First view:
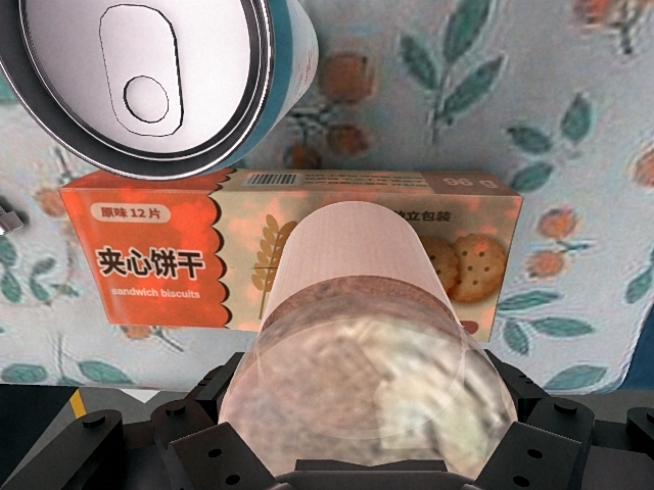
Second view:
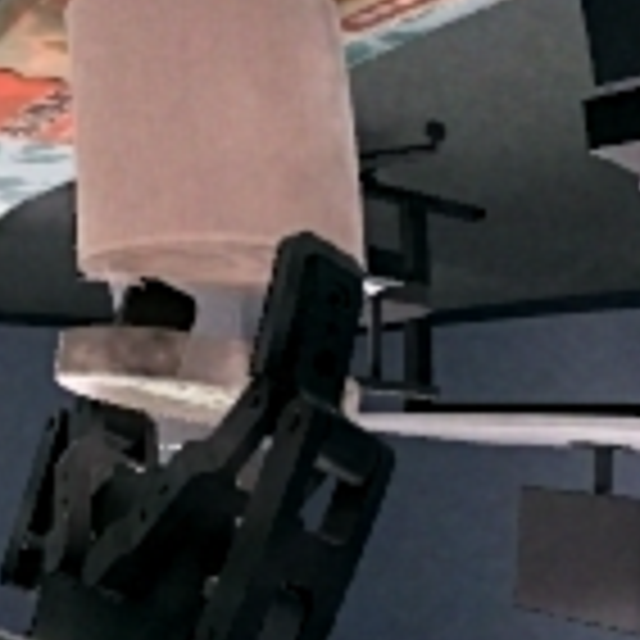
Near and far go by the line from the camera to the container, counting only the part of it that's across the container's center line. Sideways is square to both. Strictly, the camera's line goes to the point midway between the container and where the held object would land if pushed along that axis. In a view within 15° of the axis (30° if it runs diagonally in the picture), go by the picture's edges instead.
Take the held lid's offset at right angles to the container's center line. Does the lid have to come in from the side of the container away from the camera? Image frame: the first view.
No
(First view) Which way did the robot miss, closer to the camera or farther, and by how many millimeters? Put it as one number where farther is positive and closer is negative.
-4 mm
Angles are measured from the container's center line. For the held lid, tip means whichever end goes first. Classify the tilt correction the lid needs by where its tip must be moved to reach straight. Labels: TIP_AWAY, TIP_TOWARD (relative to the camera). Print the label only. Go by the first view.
TIP_TOWARD
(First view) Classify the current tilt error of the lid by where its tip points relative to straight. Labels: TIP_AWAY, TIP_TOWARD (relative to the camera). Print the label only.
TIP_AWAY
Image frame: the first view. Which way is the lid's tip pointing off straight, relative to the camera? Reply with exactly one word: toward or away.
away
